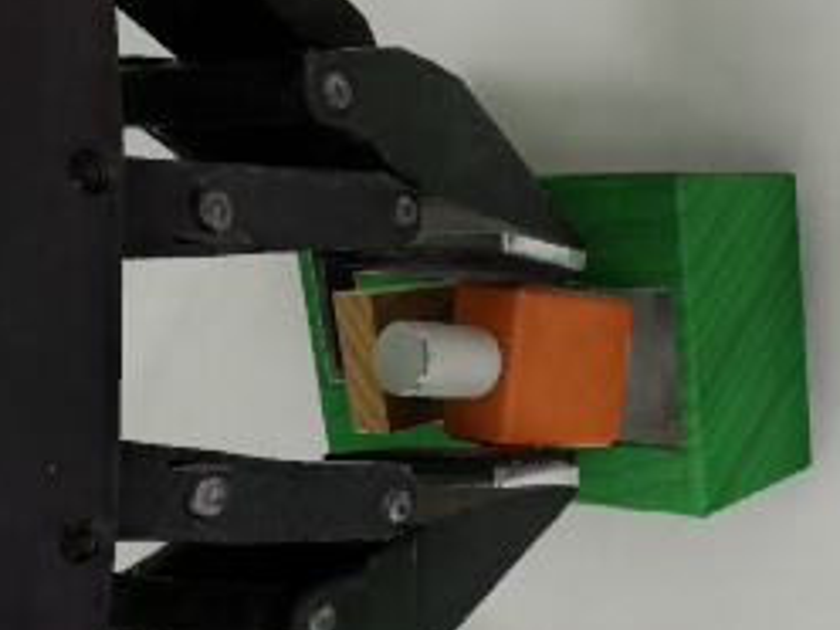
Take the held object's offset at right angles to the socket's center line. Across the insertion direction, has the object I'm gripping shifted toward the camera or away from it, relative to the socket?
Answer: It has shifted away from the camera.

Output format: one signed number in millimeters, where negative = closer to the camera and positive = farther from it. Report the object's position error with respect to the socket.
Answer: 3.6

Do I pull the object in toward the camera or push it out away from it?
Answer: Pull it in toward the camera, 3.6 mm.

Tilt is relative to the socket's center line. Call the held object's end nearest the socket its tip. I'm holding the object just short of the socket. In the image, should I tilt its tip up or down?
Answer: Up

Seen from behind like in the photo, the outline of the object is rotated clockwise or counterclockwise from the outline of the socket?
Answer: clockwise

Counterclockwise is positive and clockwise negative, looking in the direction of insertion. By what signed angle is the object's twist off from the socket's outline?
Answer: -5°

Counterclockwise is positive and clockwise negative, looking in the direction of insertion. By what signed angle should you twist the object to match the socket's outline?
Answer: +5°

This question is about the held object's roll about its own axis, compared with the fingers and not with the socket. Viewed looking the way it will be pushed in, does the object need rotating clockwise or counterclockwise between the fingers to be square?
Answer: counterclockwise

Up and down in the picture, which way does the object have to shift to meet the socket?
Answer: Down
